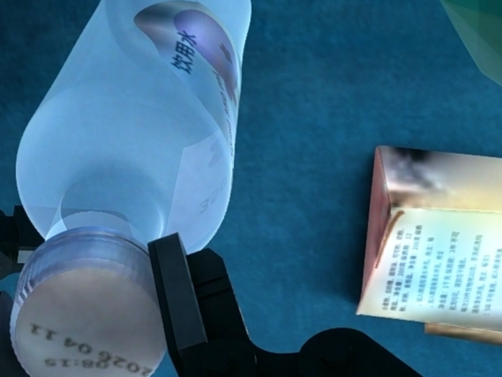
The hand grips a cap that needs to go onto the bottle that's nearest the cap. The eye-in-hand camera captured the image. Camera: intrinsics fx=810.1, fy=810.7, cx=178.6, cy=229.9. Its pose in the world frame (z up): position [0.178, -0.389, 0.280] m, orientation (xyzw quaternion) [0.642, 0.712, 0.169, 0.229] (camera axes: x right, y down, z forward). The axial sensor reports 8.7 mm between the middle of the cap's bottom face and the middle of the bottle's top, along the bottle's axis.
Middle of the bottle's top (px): x=97, y=259
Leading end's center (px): x=93, y=297
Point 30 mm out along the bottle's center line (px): x=68, y=346
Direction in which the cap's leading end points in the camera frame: [-0.06, -0.34, 0.94]
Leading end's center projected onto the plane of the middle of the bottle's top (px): x=100, y=273
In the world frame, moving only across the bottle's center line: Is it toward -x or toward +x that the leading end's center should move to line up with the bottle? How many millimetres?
4 mm -x
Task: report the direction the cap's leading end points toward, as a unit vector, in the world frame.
[0.23, -0.15, -0.96]
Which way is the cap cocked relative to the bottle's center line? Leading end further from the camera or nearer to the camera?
Further
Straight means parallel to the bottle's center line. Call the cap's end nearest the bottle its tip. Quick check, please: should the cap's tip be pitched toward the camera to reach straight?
Yes
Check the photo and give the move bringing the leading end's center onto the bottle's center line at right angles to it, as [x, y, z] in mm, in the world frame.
[-4.0, -0.7, 0.0]
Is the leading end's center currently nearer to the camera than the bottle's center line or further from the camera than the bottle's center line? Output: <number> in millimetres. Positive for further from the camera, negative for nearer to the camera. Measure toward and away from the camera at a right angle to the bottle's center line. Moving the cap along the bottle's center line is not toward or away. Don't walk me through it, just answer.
+4
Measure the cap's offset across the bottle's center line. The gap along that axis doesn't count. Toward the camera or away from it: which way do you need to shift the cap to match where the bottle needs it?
Toward
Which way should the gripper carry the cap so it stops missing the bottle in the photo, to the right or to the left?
It should carry it to the left.
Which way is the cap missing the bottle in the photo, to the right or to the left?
It's missing it to the right.
